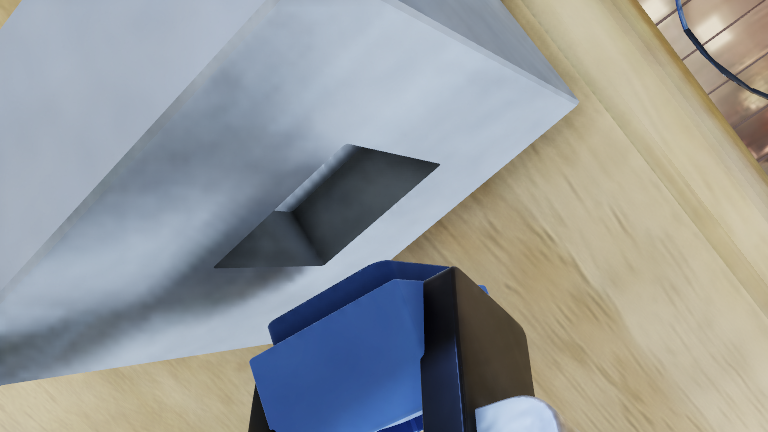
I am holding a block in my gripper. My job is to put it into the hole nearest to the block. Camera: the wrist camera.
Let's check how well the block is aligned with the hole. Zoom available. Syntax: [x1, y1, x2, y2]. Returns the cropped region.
[110, 22, 520, 432]
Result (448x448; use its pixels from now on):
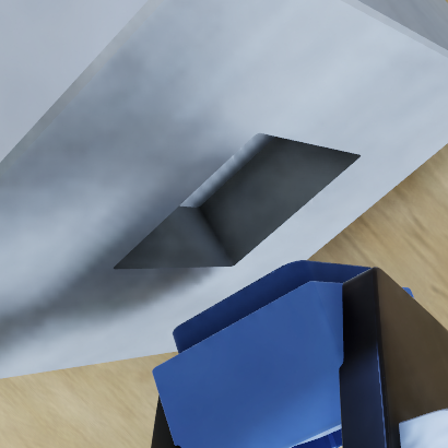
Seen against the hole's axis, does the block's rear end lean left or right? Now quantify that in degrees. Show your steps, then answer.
Leading end at x=275, y=298
20 mm back along its center line: x=319, y=418
If it were straight, that would be at x=340, y=407
The difference has a component of 23.5 px left
At about 6.57 px/mm, that's 23.5 / 6.57 = 3.6 mm
Its rear end leans asin(3.6 / 20) = 10° that way, so its leading end points right
Final answer: left, 10°
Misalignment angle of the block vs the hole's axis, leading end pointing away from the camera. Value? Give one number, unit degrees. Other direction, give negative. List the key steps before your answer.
If it were straight, the block would be seen about 75° from end-on
It's seen about 76° from end-on
Its rear end leans 76 - 75 = 1° farther from the camera, so its leading end points closer to the camera
Final answer: -1
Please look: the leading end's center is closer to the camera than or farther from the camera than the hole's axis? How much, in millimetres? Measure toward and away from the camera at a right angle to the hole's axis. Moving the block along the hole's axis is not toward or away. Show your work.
Leading end at x=275, y=298, hole at x=243, y=209
Gap along the axis ≈ 14.6 mm
Pushed straight in, it lands at x=232, y=226
Its miss has a component of 8.5 px farther from the camera
Scale that way ≈ 2.21 px/mm
Offset = 8.5 / 2.21 = 3.8 mm
Final answer: farther, 3.8 mm
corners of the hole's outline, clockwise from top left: x=111, y=269, x=257, y=132, x=362, y=155, x=233, y=266
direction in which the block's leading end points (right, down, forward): [-0.35, -0.88, 0.33]
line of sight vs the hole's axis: 68°
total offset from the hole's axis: 4.9 mm
